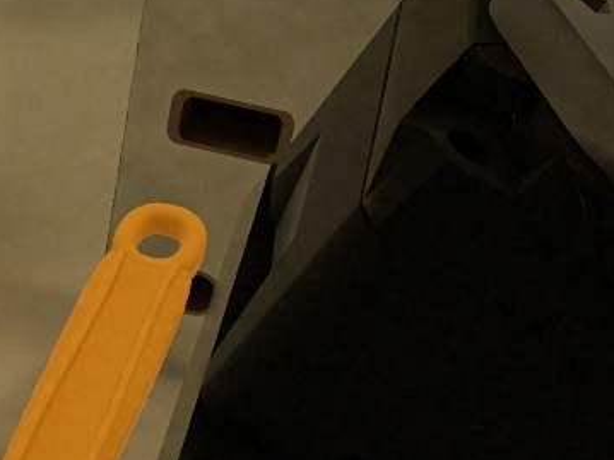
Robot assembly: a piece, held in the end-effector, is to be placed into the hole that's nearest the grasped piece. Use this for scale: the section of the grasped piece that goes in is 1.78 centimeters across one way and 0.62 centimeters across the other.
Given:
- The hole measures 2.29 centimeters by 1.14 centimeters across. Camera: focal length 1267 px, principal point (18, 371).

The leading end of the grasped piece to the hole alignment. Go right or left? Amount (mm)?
Right, 4.3 mm
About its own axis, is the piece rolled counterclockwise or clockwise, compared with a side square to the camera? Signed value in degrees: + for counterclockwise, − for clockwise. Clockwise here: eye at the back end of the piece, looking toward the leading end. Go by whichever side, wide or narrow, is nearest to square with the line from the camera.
12
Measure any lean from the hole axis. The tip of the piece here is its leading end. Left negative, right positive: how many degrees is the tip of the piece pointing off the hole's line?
2°
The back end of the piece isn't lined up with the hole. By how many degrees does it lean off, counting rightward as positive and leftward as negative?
-2°
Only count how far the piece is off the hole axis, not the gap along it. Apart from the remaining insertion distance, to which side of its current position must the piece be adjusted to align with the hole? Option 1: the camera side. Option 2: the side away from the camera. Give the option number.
1
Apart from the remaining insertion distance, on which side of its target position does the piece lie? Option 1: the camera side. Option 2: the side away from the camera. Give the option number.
2
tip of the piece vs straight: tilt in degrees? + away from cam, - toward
-2°
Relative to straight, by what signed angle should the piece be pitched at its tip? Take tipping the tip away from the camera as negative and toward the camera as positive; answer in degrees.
-2°
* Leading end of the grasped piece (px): (173, 214)
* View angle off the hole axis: 29°
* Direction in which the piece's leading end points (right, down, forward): [0.33, -0.62, 0.71]
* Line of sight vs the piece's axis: 35°
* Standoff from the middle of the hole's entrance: 39.0 mm
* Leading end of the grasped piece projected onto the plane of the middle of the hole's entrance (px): (209, 127)
